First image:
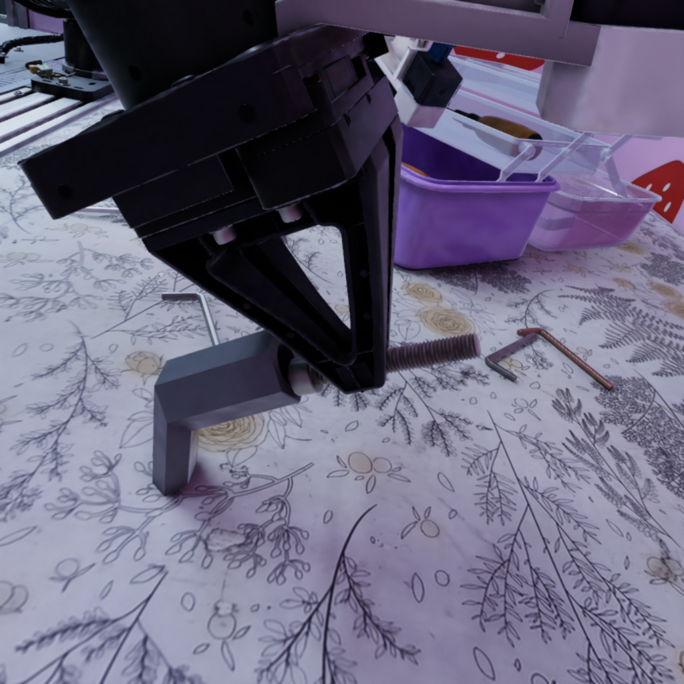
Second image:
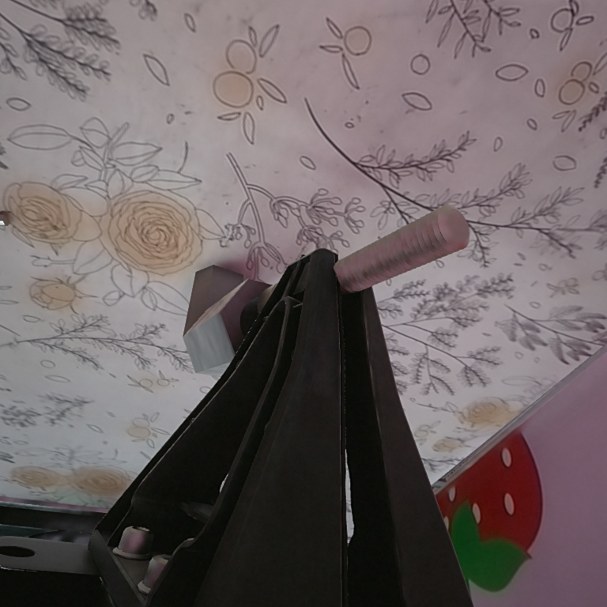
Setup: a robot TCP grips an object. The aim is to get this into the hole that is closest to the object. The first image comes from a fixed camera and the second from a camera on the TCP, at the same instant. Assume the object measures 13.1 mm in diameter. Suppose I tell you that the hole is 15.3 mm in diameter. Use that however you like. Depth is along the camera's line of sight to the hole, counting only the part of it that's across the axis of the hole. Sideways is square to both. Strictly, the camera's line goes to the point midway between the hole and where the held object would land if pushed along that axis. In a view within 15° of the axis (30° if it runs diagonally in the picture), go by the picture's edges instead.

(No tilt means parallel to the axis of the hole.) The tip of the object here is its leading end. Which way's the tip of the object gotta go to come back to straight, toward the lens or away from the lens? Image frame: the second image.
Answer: Away
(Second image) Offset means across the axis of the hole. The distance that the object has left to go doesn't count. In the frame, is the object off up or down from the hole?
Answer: up
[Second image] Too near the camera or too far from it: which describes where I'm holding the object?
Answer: Too far from it.
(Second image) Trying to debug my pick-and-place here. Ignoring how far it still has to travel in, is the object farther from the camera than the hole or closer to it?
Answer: Farther
